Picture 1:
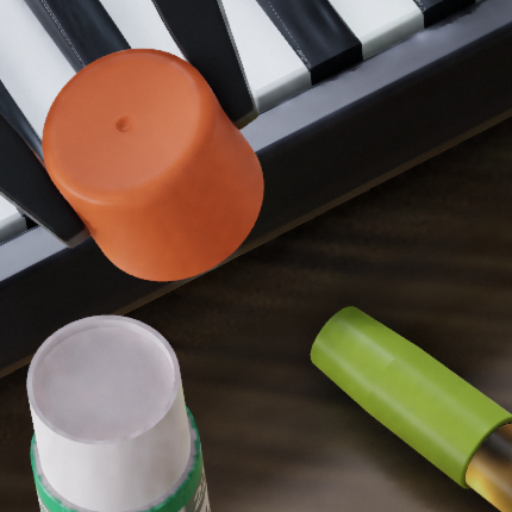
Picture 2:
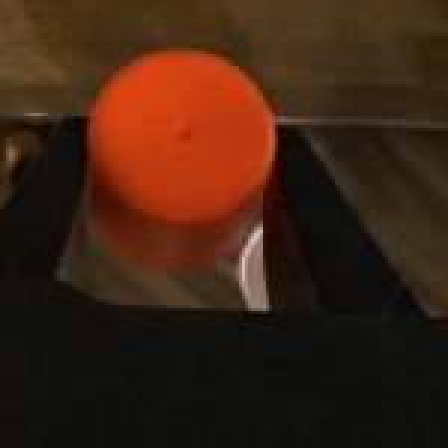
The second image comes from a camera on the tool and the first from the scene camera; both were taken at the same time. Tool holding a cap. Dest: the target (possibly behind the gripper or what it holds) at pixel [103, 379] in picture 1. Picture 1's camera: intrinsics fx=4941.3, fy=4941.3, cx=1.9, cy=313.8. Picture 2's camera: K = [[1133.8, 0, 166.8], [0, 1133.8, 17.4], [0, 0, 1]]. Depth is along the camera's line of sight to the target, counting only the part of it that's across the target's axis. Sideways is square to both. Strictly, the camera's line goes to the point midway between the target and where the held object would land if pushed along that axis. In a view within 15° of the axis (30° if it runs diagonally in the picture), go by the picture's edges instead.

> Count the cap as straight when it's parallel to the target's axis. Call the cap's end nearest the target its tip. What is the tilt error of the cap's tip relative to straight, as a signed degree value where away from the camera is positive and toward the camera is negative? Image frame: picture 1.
+4°
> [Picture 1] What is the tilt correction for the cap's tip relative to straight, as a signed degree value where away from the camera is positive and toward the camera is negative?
-4°
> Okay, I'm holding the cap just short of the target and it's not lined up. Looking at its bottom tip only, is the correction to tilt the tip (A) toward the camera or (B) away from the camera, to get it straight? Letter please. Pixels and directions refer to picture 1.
A
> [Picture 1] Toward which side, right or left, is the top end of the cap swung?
left
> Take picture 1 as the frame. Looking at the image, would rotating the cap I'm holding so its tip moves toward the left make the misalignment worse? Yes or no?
No
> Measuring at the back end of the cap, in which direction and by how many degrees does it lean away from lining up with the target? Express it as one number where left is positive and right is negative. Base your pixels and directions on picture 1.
+15°
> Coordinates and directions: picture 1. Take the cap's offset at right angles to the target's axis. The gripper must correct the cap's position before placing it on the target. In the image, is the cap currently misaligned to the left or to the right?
To the right
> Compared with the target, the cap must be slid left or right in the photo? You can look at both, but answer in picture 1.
Left
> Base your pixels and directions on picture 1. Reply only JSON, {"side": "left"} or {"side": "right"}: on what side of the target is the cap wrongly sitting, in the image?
{"side": "right"}
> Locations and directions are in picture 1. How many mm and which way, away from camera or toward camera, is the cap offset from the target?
3.8 mm away from the camera.
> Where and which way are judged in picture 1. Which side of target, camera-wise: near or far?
Far.
